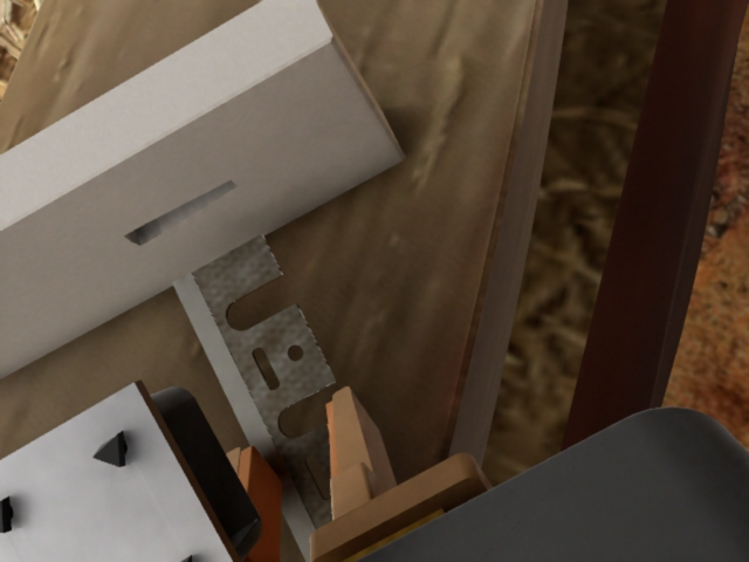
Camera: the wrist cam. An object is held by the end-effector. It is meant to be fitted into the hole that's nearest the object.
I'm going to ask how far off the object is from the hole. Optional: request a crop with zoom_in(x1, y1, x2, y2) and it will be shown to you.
zoom_in(0, 140, 420, 560)
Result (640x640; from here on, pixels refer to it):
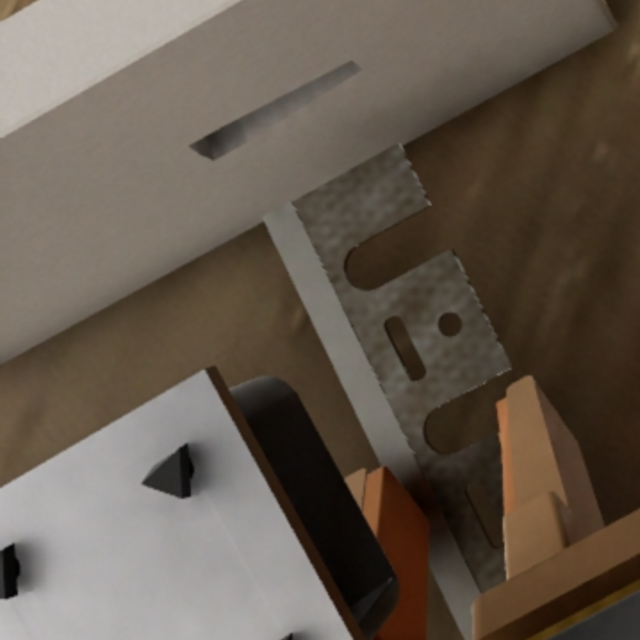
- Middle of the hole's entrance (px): [278, 110]
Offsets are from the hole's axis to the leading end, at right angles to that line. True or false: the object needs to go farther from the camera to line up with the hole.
False
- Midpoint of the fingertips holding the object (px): [459, 463]
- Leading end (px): [331, 180]
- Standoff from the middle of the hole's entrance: 14 mm
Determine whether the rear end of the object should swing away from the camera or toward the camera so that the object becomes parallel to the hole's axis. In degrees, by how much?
Toward, 13°
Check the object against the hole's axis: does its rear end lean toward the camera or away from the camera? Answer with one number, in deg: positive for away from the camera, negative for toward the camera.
13
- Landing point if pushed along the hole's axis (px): [302, 107]
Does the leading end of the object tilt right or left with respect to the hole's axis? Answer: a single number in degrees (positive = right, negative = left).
-5
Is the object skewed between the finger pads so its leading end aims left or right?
Right
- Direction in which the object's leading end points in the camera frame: [-0.46, -0.88, 0.13]
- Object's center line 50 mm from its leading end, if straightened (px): [446, 480]
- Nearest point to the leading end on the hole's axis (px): [306, 185]
